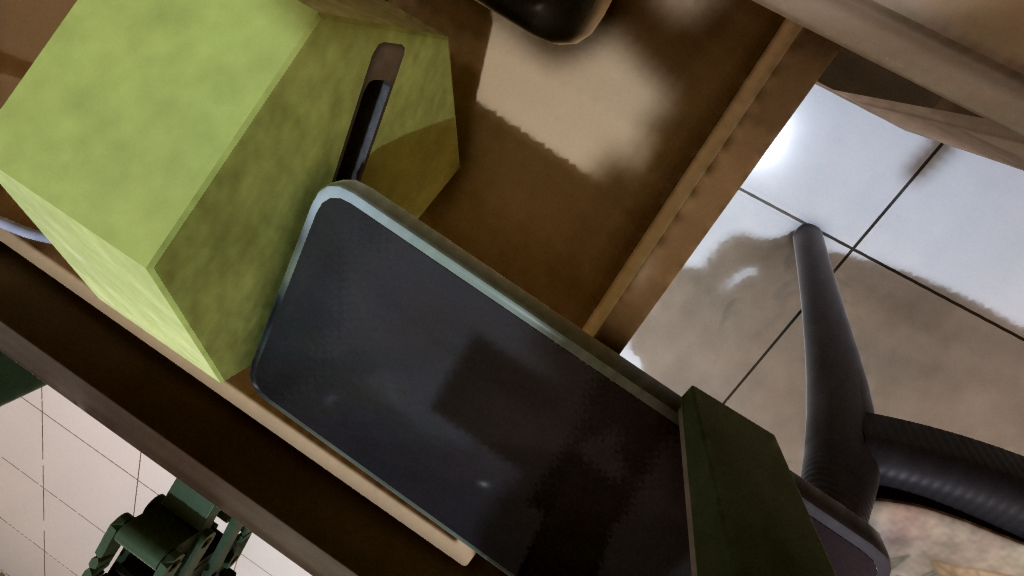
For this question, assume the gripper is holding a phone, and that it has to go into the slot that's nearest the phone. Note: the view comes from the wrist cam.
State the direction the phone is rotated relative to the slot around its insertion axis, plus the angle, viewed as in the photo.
clockwise, 2°
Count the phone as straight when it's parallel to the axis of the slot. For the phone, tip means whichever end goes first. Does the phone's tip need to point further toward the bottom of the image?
Yes
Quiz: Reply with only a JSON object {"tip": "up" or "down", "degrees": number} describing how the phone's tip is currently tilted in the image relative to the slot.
{"tip": "up", "degrees": 2}
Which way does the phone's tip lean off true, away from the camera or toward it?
Toward
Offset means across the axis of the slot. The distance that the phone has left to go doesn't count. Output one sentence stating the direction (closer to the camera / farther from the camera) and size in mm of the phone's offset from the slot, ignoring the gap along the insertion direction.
The phone is 3 mm closer to the camera.
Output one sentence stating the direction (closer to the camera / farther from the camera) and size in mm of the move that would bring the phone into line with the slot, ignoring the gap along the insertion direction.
Move it 3 mm farther from the camera.
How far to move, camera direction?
3 mm away from the camera.
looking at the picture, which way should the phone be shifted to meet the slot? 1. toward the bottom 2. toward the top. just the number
2
